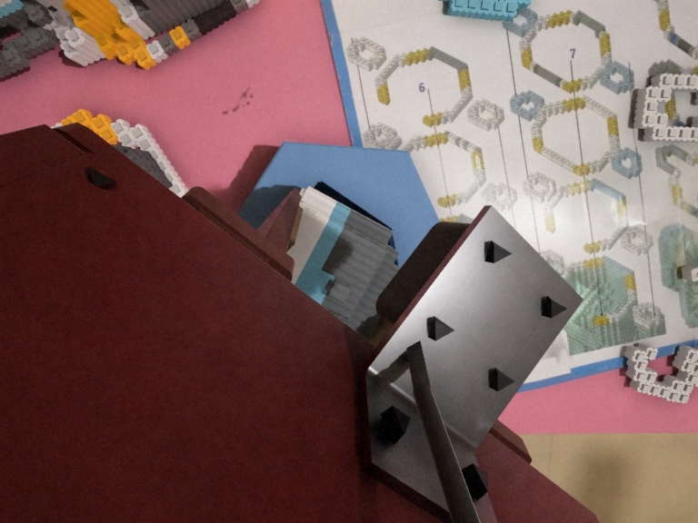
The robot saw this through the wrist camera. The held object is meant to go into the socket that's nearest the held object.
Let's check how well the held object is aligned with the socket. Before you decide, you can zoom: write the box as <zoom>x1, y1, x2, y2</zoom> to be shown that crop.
<zoom>230, 90, 500, 360</zoom>
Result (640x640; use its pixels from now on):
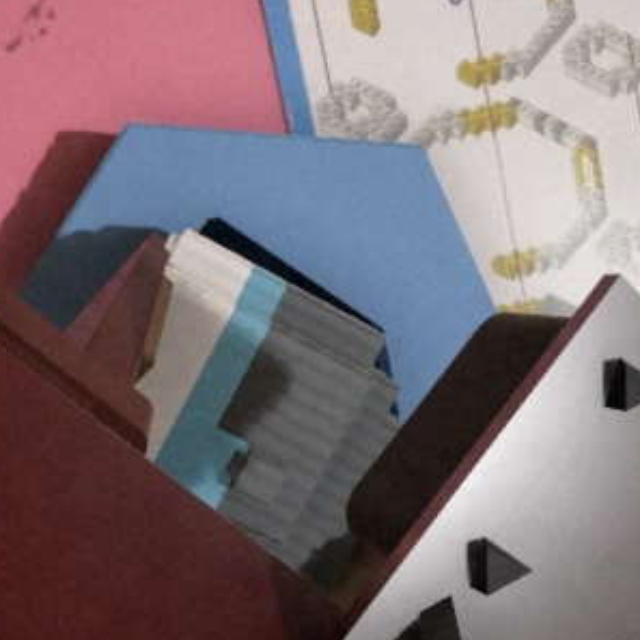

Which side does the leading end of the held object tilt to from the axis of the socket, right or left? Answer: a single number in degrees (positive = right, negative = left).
-1

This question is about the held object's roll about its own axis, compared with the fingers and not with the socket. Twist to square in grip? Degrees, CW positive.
+13°

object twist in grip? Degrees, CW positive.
-13°

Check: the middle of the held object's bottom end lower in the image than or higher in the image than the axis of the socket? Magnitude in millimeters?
1 mm lower

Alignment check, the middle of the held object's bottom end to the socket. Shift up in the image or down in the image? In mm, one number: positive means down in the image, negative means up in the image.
-1

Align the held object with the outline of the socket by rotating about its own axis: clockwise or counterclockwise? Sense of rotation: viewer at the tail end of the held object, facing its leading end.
clockwise

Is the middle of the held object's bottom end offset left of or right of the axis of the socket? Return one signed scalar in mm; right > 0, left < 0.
-2
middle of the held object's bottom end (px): (249, 398)
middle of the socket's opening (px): (259, 387)
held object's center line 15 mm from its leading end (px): (252, 415)
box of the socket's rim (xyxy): [104, 218, 395, 552]
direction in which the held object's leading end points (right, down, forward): [-0.06, -0.19, 0.98]
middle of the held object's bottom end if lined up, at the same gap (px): (260, 394)
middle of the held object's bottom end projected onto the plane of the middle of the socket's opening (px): (248, 390)
